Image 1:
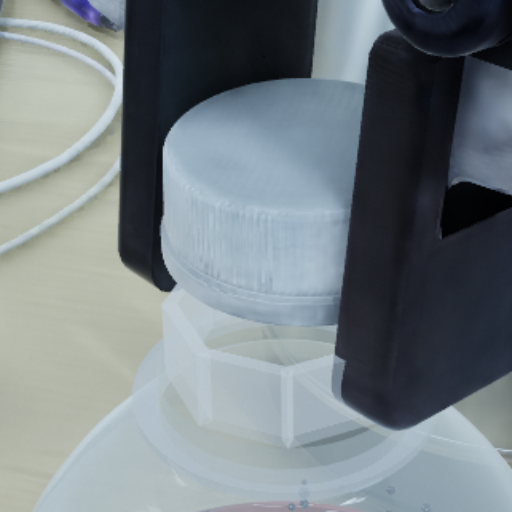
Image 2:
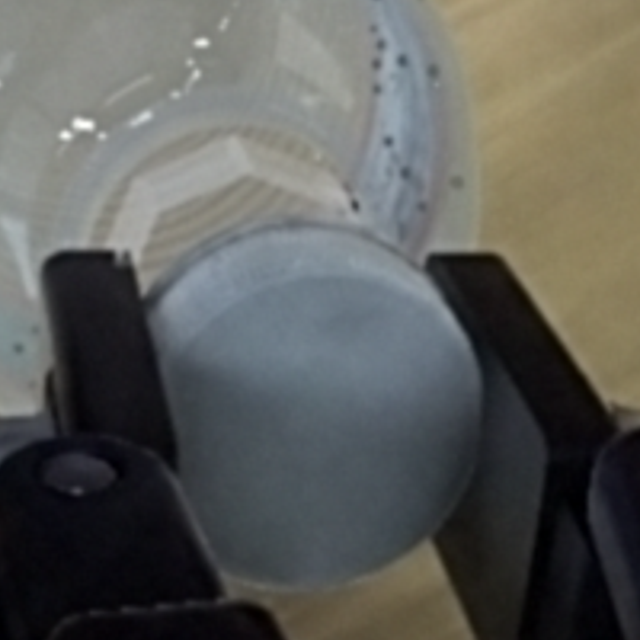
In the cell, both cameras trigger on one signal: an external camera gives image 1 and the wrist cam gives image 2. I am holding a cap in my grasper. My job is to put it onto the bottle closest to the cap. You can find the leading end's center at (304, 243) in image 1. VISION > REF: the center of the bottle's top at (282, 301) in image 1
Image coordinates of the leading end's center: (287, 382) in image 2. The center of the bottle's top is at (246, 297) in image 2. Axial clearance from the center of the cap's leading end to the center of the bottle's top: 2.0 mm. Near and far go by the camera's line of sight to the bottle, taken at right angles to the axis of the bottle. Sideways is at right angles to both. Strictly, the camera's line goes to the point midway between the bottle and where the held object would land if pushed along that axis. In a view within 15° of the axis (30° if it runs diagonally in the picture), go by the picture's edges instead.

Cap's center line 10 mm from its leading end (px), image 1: (303, 157)
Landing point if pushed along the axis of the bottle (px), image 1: (304, 260)
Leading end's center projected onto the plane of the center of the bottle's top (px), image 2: (283, 375)
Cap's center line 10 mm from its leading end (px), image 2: (310, 424)
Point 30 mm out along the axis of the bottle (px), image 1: (279, 17)

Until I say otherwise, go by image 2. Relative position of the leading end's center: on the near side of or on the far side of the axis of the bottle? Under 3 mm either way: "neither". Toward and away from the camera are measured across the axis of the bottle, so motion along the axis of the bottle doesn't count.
Far side

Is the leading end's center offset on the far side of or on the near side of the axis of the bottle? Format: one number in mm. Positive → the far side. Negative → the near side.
8

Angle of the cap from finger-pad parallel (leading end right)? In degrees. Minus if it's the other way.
0
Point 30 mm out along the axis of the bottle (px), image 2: (315, 425)

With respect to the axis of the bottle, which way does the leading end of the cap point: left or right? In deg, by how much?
0°
